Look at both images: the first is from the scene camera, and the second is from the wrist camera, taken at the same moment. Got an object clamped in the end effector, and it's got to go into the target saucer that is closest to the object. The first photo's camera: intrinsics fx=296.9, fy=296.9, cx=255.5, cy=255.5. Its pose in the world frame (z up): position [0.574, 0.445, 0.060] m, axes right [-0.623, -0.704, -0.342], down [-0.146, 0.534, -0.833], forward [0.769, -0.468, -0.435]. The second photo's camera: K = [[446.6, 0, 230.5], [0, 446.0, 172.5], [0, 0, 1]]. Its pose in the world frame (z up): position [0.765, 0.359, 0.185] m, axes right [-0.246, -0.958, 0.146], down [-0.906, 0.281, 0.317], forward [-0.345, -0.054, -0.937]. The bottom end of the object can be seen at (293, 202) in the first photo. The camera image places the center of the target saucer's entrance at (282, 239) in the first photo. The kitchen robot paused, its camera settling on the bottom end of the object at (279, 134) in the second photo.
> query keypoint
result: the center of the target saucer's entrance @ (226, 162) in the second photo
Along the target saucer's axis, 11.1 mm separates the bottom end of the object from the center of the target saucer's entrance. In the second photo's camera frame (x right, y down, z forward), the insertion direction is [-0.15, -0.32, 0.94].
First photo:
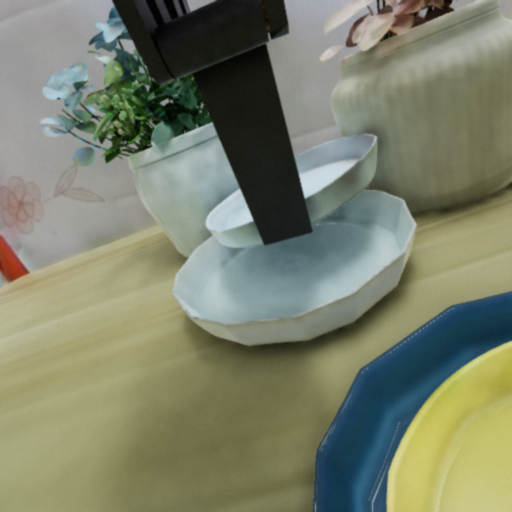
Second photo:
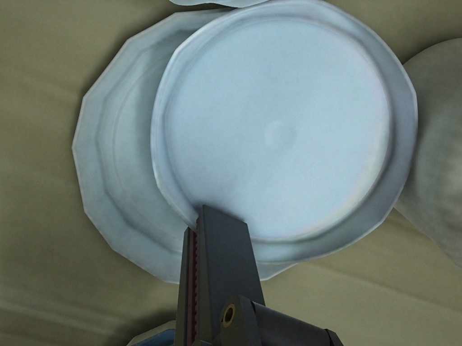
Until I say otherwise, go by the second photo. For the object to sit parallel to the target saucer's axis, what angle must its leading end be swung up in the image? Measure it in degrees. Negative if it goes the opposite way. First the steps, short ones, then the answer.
Leading end at (279, 134)
10 mm back along its center line: (282, 138)
If it were straight, that would be at (285, 140)
The difference has a component of 2.0 px up in the image
At about 2.31 px/mm, that's 2.0 / 2.31 = 0.9 mm
Its rear end leans asin(0.9 / 10) = 5° that way, so its leading end points down in the image
Answer: 5

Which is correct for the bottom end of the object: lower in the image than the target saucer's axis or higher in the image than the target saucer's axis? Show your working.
Leading end at (279, 134), target saucer at (226, 162)
Gap along the axis ≈ 11.1 mm
Pushed straight in, it lands at (273, 129)
Its miss has a component of 31.1 px up in the image
Scale that way ≈ 2.07 px/mm
Offset = 31.1 / 2.07 = 15.0 mm
Answer: higher

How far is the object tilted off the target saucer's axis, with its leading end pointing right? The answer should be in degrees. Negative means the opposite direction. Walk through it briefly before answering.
Leading end at (279, 134)
10 mm back along its center line: (282, 138)
If it were straight, that would be at (285, 140)
The difference has a component of 2.6 px left
At about 2.32 px/mm, that's 2.6 / 2.32 = 1.1 mm
Its rear end leans asin(1.1 / 10) = 6° that way, so its leading end points right
Answer: 6

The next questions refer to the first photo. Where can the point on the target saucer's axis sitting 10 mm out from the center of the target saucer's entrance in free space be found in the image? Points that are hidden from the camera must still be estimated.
(277, 224)

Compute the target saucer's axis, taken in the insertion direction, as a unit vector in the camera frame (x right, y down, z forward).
[0.34, 0.83, 0.44]

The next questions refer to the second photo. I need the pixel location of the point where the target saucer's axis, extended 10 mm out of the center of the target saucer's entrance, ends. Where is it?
(229, 168)

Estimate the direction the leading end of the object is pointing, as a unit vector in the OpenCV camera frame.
[-0.03, -0.24, 0.97]

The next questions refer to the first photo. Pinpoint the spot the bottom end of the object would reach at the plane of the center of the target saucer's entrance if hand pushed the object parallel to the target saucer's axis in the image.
(298, 218)

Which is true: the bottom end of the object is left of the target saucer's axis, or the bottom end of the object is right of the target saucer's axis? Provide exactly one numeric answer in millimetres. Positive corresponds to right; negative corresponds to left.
13.3

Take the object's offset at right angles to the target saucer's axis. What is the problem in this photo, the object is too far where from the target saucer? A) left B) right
B
